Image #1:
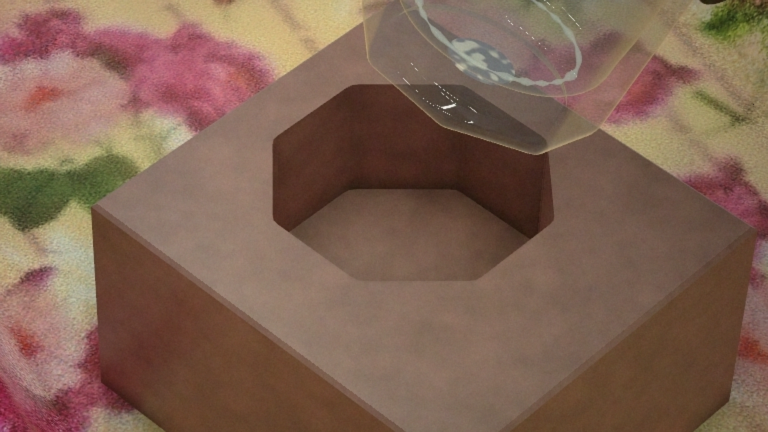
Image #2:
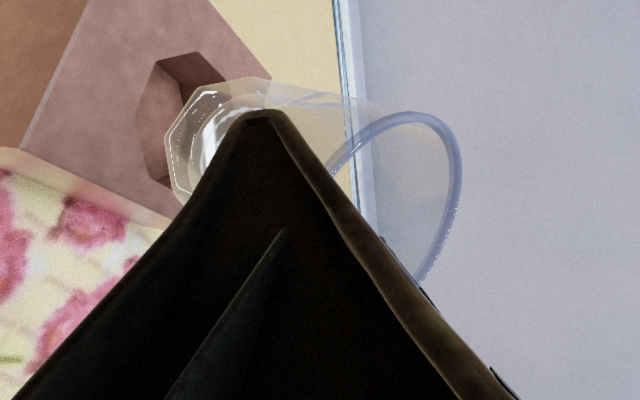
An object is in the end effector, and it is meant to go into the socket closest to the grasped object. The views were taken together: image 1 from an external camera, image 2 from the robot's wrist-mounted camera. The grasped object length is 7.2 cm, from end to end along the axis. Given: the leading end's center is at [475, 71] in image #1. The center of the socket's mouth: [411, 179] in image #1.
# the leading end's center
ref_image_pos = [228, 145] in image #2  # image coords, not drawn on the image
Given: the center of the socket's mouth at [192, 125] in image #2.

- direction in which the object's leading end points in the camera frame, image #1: [-0.39, 0.75, 0.53]
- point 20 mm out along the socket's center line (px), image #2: [234, 128]
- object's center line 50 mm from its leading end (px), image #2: [324, 204]
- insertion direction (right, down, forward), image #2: [-0.89, -0.12, 0.45]
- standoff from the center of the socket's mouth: 25.0 mm
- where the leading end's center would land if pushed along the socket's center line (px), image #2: [174, 141]
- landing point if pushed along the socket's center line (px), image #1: [469, 169]

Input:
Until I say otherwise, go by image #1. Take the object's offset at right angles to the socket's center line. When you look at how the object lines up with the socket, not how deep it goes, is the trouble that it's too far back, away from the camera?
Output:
Yes

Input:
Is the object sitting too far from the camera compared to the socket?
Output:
Yes

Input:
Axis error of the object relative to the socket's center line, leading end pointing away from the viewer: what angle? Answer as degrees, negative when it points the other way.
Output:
-11

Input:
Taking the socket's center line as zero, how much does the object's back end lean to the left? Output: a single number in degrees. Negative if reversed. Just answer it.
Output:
-21

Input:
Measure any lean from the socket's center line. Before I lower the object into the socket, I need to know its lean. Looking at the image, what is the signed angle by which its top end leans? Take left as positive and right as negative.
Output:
-21°

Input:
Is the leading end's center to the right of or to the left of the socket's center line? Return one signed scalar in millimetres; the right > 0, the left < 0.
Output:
10.7

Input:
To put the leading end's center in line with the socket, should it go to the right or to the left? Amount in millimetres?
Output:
left, 10.7 mm
